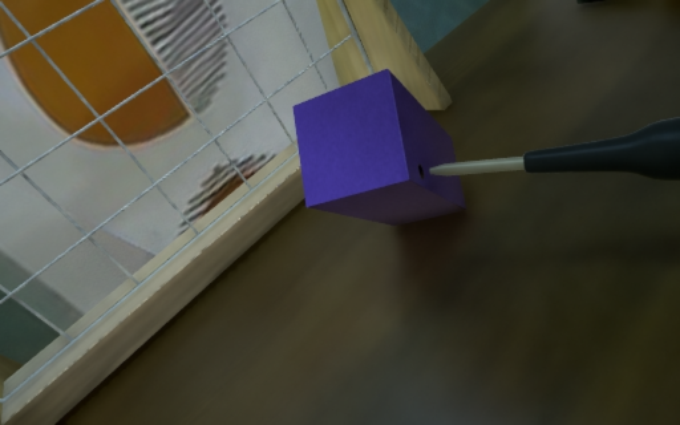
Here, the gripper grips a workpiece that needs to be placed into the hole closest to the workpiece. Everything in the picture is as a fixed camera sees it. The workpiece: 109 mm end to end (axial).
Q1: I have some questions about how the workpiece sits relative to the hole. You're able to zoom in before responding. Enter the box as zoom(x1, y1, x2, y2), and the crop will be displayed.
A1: zoom(370, 100, 510, 240)
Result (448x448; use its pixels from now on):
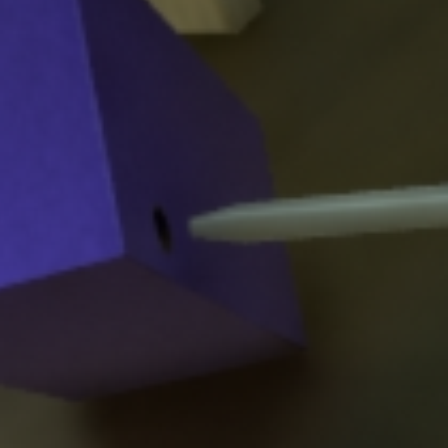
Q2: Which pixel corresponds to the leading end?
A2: (191, 227)
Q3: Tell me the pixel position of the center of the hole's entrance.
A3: (163, 229)
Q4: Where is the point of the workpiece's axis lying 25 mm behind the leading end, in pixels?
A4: (406, 208)
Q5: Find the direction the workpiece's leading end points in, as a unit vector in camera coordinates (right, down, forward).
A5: [-0.91, 0.05, 0.41]
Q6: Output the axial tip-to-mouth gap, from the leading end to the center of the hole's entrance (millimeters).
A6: 1.7 mm
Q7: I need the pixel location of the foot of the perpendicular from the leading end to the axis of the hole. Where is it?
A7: (176, 226)
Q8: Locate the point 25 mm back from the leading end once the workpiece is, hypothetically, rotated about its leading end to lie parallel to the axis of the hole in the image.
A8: (400, 171)
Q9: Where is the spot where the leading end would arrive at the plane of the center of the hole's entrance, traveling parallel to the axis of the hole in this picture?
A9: (178, 231)
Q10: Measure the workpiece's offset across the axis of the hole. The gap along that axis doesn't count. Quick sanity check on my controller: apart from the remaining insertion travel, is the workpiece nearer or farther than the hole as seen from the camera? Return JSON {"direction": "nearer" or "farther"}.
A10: {"direction": "farther"}
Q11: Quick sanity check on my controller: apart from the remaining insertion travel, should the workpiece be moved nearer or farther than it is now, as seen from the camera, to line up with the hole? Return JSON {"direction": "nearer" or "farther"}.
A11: {"direction": "nearer"}
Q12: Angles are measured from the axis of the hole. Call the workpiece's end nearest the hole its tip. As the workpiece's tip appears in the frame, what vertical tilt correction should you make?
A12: Tip tilted down
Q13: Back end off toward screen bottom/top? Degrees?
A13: Toward screen bottom, 10°
